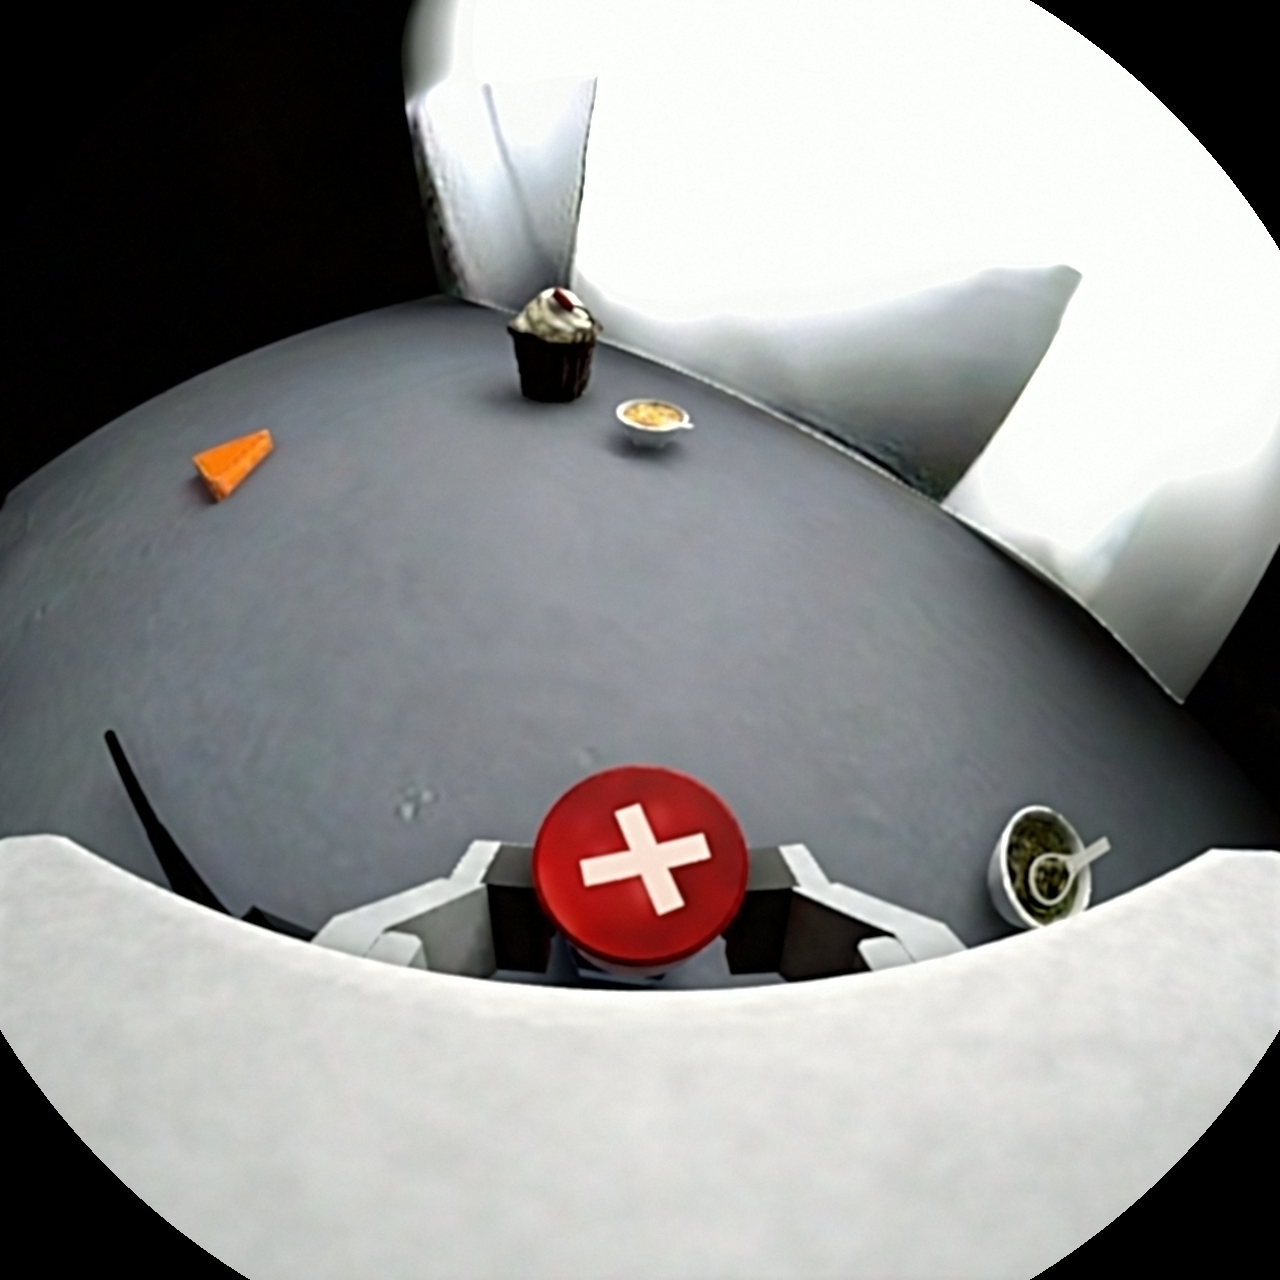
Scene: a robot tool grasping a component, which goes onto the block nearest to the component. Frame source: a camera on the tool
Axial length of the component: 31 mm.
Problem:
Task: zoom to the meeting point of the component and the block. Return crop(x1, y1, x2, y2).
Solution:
crop(530, 770, 800, 1040)
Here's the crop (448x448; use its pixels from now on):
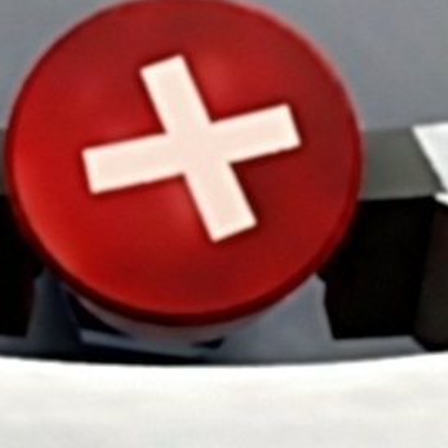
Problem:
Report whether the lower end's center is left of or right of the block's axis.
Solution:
Right
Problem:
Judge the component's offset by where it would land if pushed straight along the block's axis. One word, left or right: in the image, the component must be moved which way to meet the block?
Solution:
left
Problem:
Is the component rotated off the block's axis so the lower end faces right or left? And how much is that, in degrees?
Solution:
Right, 4.5 degrees
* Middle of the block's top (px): [165, 228]
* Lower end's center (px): [179, 217]
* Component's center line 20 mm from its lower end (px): [182, 177]
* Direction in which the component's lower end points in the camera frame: [-0.02, 0.65, 0.76]
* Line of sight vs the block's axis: 11.5 degrees
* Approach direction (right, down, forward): [-0.09, 0.64, 0.76]
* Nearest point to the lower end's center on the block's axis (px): [169, 219]
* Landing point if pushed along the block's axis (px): [174, 226]
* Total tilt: 4.5 degrees
